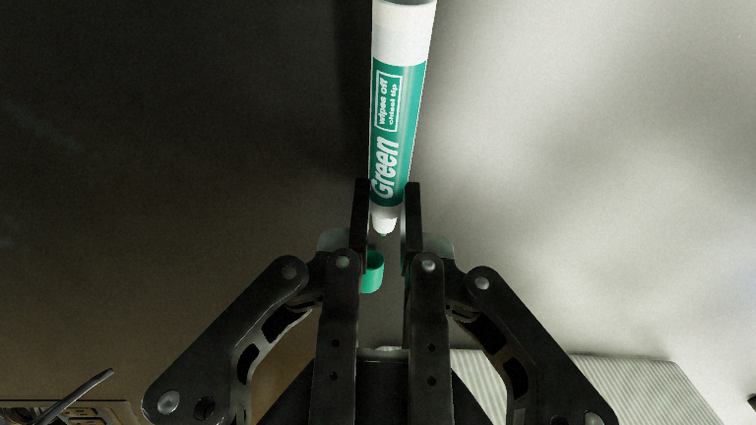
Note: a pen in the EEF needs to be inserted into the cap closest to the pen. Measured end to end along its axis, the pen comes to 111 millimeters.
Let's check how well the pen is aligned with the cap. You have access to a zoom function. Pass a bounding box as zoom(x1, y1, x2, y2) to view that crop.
zoom(320, 150, 470, 300)
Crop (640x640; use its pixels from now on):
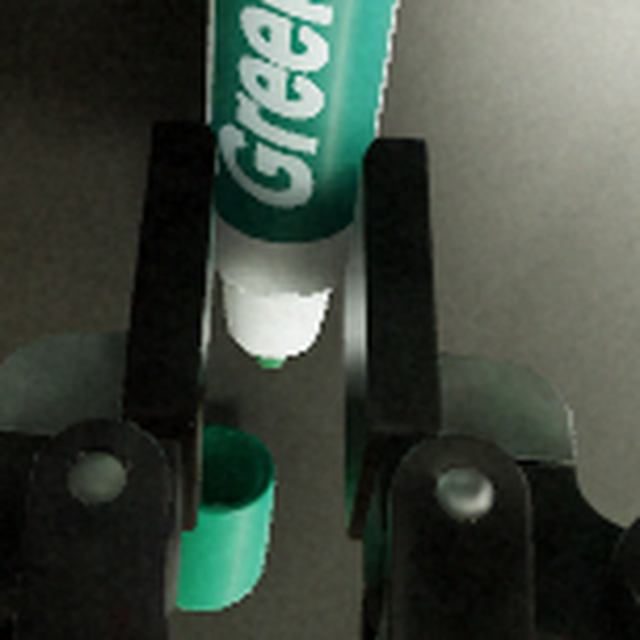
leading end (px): (269, 359)
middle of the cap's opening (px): (216, 467)
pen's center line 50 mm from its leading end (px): (298, 45)
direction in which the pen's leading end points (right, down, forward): [-0.05, 0.67, 0.74]
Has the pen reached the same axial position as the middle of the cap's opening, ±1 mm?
no
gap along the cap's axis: 26.7 mm
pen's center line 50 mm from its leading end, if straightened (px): (305, 26)
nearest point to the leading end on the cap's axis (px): (226, 336)
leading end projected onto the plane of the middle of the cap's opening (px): (255, 489)
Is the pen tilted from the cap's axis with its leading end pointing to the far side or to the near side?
far side
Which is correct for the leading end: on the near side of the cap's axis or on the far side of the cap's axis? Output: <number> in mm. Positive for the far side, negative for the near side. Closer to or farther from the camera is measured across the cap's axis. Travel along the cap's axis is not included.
-3.2
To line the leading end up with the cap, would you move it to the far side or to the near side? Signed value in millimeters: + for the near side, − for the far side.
-3.2
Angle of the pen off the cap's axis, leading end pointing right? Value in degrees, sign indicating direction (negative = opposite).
+0.7
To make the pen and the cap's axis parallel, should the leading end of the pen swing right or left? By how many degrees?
left, 0.7°
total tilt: 3.7°
